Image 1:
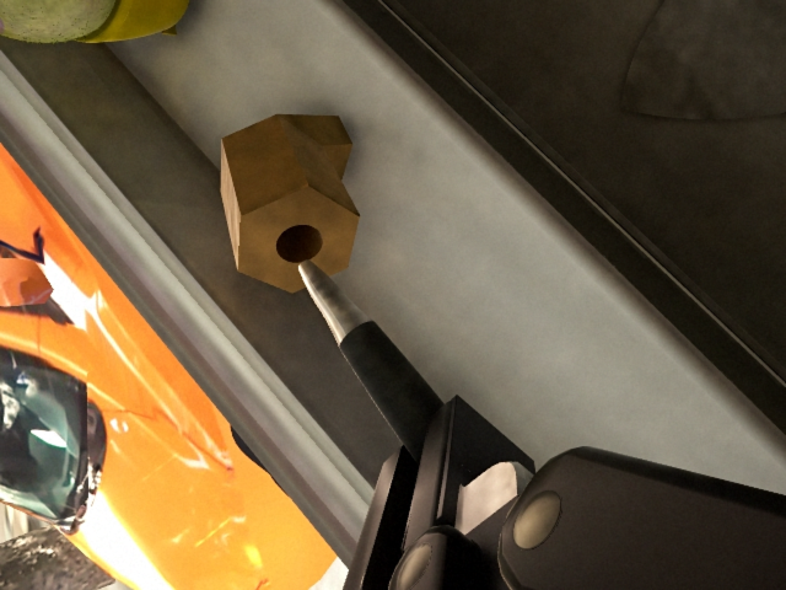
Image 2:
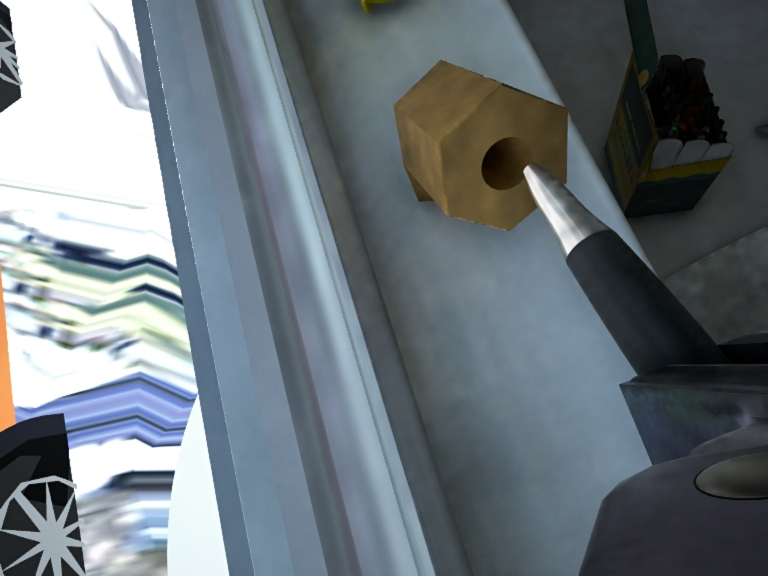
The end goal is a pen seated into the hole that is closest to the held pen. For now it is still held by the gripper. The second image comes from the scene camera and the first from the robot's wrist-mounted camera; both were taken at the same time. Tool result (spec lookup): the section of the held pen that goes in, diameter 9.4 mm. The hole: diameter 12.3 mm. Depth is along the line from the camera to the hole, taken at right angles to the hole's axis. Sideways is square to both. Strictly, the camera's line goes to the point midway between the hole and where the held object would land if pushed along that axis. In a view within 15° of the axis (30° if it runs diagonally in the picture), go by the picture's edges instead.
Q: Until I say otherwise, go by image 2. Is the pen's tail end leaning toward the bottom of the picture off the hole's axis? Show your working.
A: Leading end at (530, 169)
30 mm back along its center line: (611, 275)
If it were straight, that would be at (617, 226)
The difference has a component of 45.5 px toward the bottom of the picture
At about 6.28 px/mm, that's 45.5 / 6.28 = 7.2 mm
Its tail end leans asin(7.2 / 30) = 14° that way, so its leading end points toward the top of the picture
Answer: Yes
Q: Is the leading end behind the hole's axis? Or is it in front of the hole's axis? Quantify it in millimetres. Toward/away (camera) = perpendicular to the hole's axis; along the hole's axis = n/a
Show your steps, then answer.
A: Image 2: leading end at (530, 169), hole at (506, 164)
Image 1: leading end at (303, 264), hole at (299, 244)
Let g be the gap along the axis, d the offset away from image 2's camera, and s the offset downward in image 2
s ≈ -1.9 mm
In image 2 it looks 4.5 mm out along the axis: 0.52 g + 0.85 d + 0.01 s = 4.5
In image 1 it looks -0.7 mm across the axis (right is positive): 0.99 d - 0.12 s = -0.7
Solving: g = 10.2 mm, d = -0.9 mm
Answer: In front, 0.9 mm
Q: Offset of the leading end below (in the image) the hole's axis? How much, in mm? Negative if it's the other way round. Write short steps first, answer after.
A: Leading end at (530, 169), hole at (506, 164)
Gap along the axis ≈ 10.3 mm
Pushed straight in, it lands at (508, 155)
Its miss has a component of 8.8 px toward the top of the picture
Scale that way ≈ 4.65 px/mm
Offset = 8.8 / 4.65 = 1.9 mm
Answer: -1.9
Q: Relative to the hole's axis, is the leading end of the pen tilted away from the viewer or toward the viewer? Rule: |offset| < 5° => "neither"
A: Toward
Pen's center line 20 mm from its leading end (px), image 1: (348, 324)
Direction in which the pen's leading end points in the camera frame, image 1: [-0.59, -0.71, 0.38]
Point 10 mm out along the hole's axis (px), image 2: (527, 178)
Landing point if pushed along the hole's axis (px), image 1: (295, 239)
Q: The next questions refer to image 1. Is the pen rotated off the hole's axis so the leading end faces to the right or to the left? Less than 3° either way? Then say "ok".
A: Left
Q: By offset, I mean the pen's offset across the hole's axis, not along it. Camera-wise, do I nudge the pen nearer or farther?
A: farther
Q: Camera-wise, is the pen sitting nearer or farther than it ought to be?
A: nearer
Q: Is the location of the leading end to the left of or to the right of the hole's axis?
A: Left
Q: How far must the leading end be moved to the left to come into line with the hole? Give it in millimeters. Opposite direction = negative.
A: -0.7
